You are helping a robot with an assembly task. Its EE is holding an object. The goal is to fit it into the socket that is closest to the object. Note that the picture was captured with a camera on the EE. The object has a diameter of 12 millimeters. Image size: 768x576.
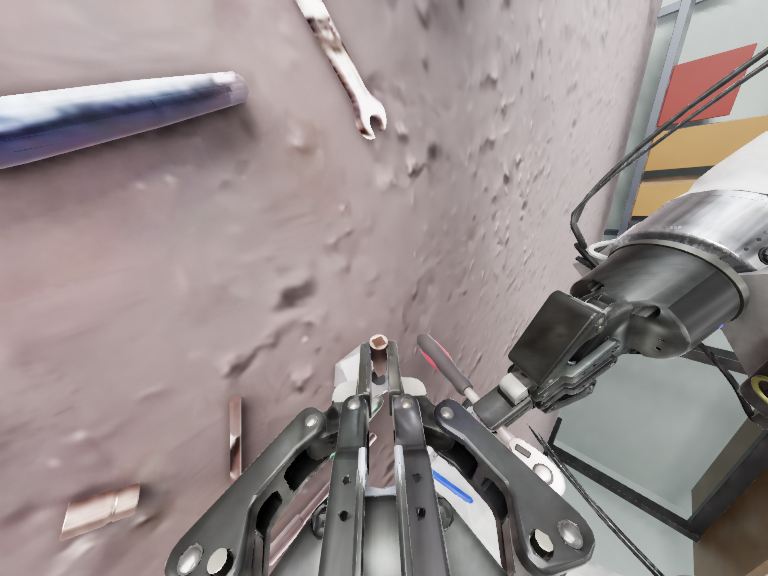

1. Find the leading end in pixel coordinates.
[380, 371]

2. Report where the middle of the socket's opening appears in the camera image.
[379, 375]

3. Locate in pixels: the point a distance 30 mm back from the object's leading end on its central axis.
[378, 345]

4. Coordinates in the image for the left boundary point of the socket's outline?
[370, 375]

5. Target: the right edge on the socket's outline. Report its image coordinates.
[388, 375]

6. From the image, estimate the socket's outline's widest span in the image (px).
19 px

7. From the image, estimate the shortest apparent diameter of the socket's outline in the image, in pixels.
18 px

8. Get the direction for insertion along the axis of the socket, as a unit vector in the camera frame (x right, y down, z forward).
[-0.09, 0.46, 0.88]

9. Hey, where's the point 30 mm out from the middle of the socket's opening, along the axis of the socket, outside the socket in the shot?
[382, 369]

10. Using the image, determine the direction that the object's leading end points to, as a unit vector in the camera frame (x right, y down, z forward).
[0.01, 0.76, 0.65]

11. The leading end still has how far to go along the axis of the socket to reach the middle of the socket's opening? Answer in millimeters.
Unclear from nearly end-on: probably 2 to 22 mm. A look from the side would help.

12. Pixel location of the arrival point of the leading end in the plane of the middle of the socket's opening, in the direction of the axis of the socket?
[378, 374]

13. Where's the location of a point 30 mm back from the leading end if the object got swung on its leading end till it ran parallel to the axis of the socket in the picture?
[383, 363]

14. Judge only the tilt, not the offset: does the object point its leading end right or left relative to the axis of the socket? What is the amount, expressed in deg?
right, 6°

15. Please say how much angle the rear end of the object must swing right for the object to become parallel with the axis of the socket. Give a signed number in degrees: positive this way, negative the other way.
6

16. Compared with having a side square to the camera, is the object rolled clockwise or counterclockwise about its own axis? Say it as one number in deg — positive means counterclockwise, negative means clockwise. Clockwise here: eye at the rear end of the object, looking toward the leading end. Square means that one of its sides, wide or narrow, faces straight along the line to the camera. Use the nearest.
25

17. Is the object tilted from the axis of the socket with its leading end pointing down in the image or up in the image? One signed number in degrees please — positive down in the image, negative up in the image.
22

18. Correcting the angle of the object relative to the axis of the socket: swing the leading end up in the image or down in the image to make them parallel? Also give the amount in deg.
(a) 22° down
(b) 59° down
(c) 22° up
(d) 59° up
c
